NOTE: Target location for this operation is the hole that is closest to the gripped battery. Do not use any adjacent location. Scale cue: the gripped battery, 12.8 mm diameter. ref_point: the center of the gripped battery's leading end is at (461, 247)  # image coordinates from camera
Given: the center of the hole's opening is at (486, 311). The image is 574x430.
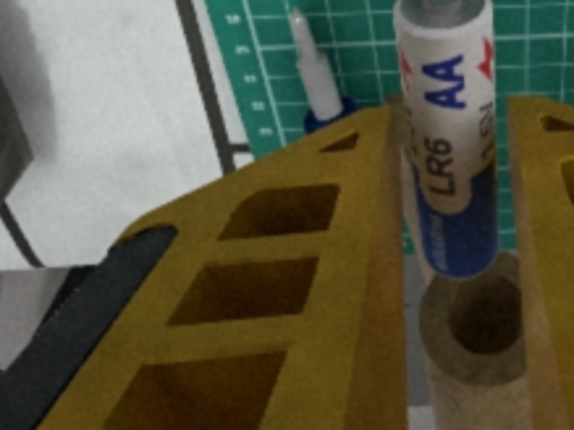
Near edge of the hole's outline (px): (490, 355)
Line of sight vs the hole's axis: 29°
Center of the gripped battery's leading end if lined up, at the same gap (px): (481, 234)
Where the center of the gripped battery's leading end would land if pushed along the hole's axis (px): (468, 325)

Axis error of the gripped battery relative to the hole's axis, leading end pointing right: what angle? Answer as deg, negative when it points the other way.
-1

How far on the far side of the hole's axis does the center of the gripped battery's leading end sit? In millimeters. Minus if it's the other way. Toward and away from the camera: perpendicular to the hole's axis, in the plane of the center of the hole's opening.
-2

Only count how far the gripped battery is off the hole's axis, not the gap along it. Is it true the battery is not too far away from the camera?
Yes
